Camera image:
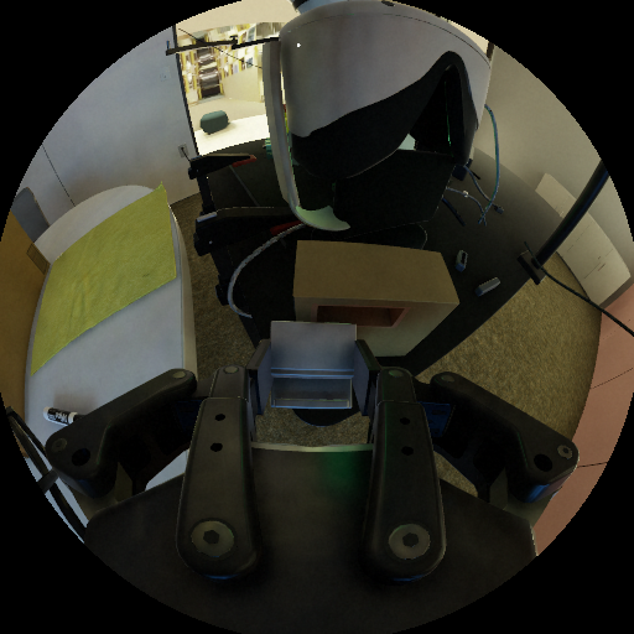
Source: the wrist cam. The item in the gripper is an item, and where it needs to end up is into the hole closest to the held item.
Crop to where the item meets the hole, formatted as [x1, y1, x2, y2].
[160, 240, 470, 550]
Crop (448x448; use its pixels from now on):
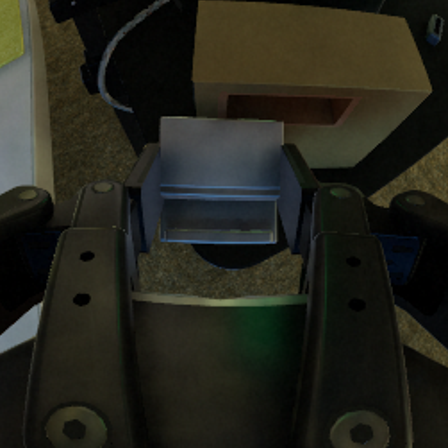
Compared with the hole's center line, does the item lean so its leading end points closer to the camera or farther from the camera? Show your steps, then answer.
If it were straight, the item would be seen about 64° from end-on
It's seen about 71° from end-on
Its back end leans 71 - 64 = 7° farther from the camera, so its leading end points closer to the camera
Answer: closer
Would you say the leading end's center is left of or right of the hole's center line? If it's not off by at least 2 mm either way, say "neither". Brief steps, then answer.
Leading end at (221,126), hole at (287,111)
Gap along the axis ≈ 2.9 mm
Pushed straight in, it lands at (221,119)
Its miss has a component of 66.4 px left
Scale that way ≈ 2.73 px/mm
Offset = 66.4 / 2.73 = 24.3 mm
Answer: left
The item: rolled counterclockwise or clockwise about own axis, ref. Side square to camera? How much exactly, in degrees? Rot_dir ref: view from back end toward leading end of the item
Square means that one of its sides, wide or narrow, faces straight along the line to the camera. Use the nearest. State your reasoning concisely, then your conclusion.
Across its leading end, its midline runs from (163,124) to (278,128)
Square to the camera, that would run from (163,125) to (278,127)
So it's rolled about 2° clockwise
Answer: clockwise, 2°
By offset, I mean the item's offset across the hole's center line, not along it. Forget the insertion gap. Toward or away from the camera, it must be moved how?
Toward the camera
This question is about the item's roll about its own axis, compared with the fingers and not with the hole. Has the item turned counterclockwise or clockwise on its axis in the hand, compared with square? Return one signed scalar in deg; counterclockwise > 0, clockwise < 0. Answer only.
-2
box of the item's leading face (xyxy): [160, 114, 284, 136]
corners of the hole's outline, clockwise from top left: (227,94), (353,98), (334,125), (225,122)
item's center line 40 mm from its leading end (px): (219,237)
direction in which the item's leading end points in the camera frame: [0.01, -0.93, 0.38]
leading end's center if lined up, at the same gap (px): (288,118)
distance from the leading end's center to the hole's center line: 24.7 mm
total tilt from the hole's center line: 7°
